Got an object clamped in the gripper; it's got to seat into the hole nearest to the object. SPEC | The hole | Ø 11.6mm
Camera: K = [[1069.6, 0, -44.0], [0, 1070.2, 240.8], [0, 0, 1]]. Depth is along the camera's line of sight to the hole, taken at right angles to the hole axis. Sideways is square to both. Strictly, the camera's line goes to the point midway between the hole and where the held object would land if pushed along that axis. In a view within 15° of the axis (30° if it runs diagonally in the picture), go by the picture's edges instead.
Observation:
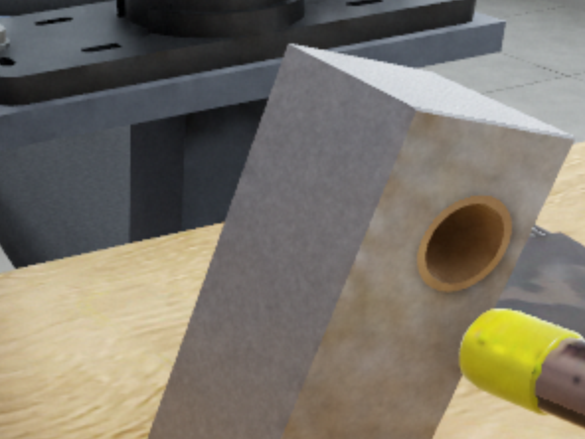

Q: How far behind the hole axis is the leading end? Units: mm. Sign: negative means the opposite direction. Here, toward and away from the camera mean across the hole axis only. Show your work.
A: Leading end at [479, 343], hole at [464, 244]
Gap along the axis ≈ 12.2 mm
Pushed straight in, it lands at [417, 296]
Its miss has a component of 2.7 px toward the viewer
Scale that way ≈ 5.49 px/mm
Offset = 2.7 / 5.49 = 0.5 mm
=> -0.5
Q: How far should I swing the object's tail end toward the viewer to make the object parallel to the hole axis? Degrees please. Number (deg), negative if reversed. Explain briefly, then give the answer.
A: If it were straight, the object would be seen about 51° from end-on
It's seen about 58° from end-on
Its tail end leans 58 - 51 = 7° away from the viewer, so its leading end points toward the viewer
=> +7
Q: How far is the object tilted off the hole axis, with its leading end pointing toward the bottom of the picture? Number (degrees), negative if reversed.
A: +14
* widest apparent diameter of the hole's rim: 92 px
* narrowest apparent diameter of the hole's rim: 64 px
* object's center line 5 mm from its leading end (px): [516, 357]
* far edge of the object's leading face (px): [499, 357]
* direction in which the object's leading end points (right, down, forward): [-0.46, -0.26, 0.85]
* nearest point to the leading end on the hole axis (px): [531, 287]
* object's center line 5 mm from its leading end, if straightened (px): [508, 364]
